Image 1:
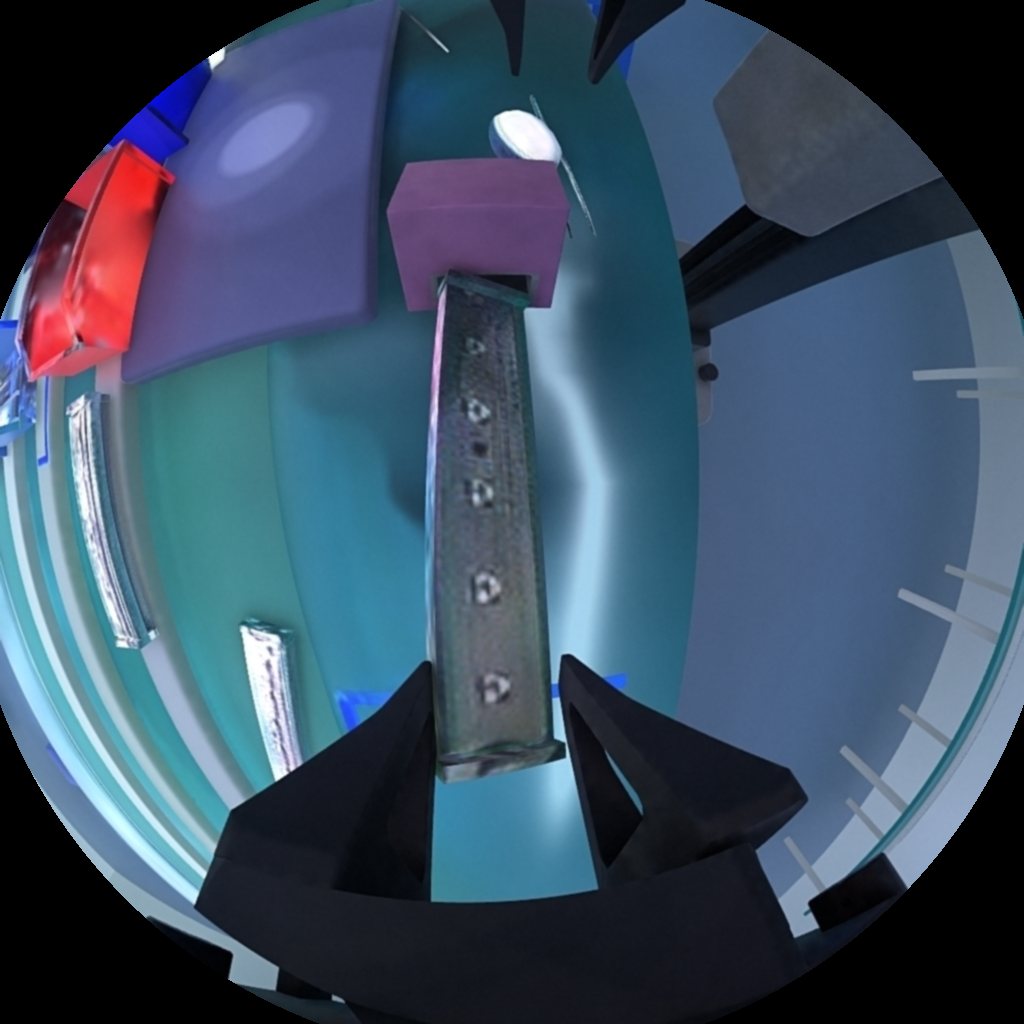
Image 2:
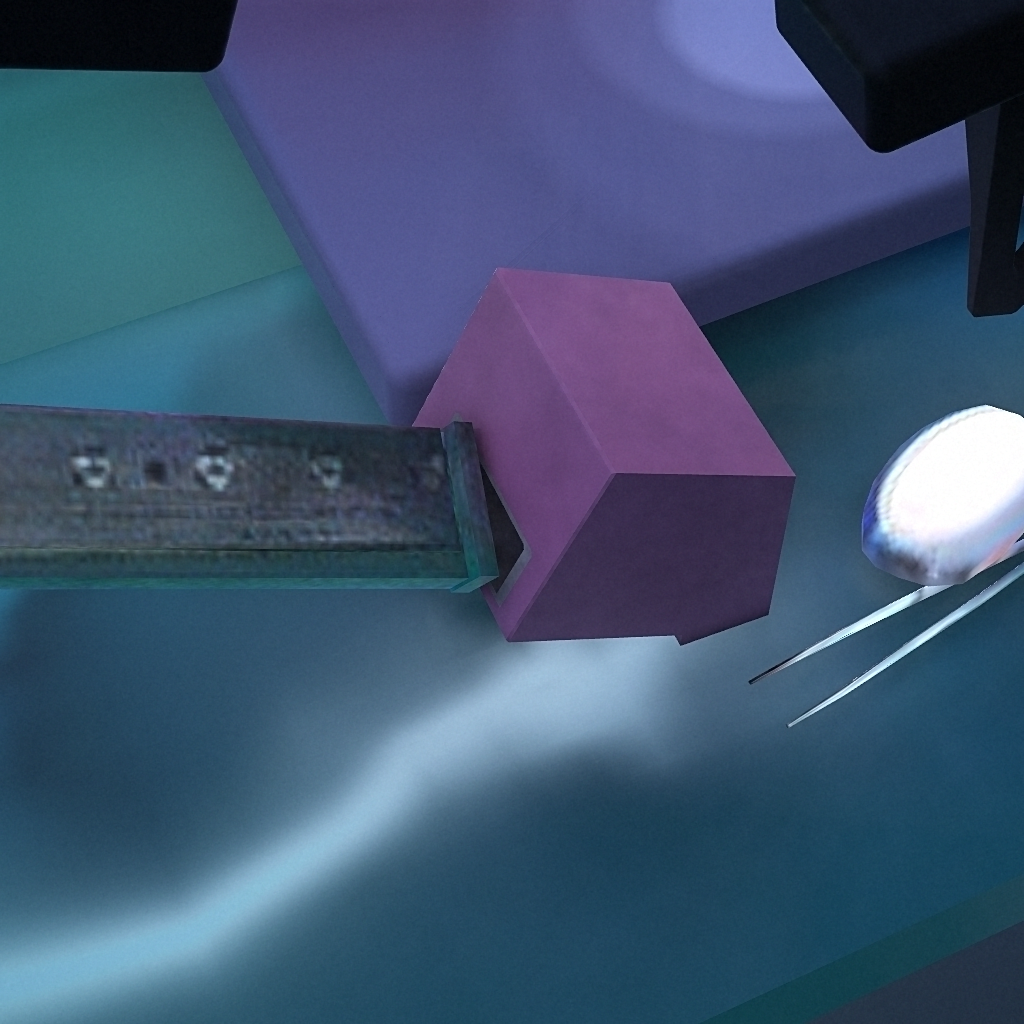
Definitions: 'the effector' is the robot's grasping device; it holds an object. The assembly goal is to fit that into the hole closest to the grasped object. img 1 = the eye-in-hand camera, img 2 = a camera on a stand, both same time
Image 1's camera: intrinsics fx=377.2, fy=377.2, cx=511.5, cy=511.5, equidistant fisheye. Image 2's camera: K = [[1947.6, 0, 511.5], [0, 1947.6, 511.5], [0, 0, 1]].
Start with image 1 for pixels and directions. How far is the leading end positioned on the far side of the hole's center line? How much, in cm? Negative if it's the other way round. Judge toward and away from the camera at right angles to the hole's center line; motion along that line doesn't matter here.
-0.02

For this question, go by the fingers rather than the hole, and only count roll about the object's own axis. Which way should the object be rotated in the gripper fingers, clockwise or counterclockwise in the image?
Counterclockwise

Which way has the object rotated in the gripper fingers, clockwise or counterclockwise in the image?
Clockwise

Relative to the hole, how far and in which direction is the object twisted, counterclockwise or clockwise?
It's twisted 24° clockwise.

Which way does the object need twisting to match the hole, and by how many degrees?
Counterclockwise, 24°

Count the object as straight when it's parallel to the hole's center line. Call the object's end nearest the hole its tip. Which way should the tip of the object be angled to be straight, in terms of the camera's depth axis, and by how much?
Toward the camera, 2°
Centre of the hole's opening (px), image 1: (484, 288)
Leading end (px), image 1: (484, 290)
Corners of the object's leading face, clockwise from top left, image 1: (449, 267), (530, 293), (516, 313), (438, 289)
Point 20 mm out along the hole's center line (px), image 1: (484, 317)
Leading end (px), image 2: (471, 506)
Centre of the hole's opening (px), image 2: (477, 507)
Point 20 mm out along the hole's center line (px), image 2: (408, 506)
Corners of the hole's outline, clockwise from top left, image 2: (459, 422), (525, 547), (496, 593), (433, 469)
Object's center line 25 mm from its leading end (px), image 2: (384, 504)
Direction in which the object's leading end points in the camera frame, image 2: [0.81, 0.02, 0.58]
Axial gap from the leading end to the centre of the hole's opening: 0.21 cm
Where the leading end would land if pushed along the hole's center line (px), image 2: (478, 506)
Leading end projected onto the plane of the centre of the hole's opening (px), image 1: (484, 287)
